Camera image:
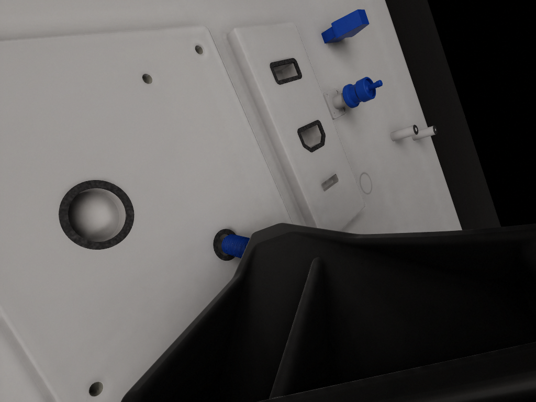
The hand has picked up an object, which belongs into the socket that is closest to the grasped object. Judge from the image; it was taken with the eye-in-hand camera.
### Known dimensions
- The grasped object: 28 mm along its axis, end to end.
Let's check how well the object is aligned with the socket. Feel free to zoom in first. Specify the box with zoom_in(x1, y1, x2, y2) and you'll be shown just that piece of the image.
zoom_in(170, 210, 270, 310)
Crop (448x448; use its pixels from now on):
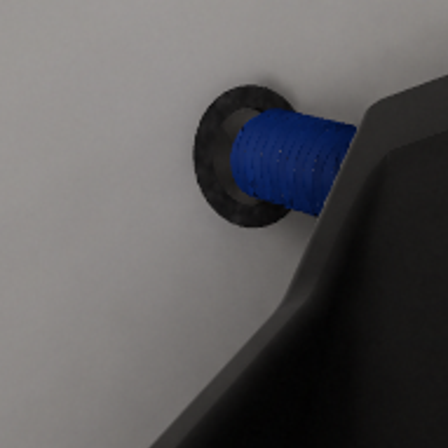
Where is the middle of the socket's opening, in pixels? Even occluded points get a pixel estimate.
(253, 155)
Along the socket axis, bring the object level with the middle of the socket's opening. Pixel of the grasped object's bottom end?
(253, 154)
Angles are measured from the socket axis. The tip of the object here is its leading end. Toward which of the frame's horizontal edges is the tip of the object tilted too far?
Toward the top edge
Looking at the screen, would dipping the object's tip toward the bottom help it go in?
Yes
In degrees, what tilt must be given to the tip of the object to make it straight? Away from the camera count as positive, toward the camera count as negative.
-3°
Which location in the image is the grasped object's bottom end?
(268, 153)
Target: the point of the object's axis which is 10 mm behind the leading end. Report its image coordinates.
(334, 171)
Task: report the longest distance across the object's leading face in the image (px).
92 px
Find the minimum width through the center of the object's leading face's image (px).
75 px
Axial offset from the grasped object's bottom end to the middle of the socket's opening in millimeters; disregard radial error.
2.4 mm
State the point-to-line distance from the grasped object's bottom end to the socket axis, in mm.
0.1 mm
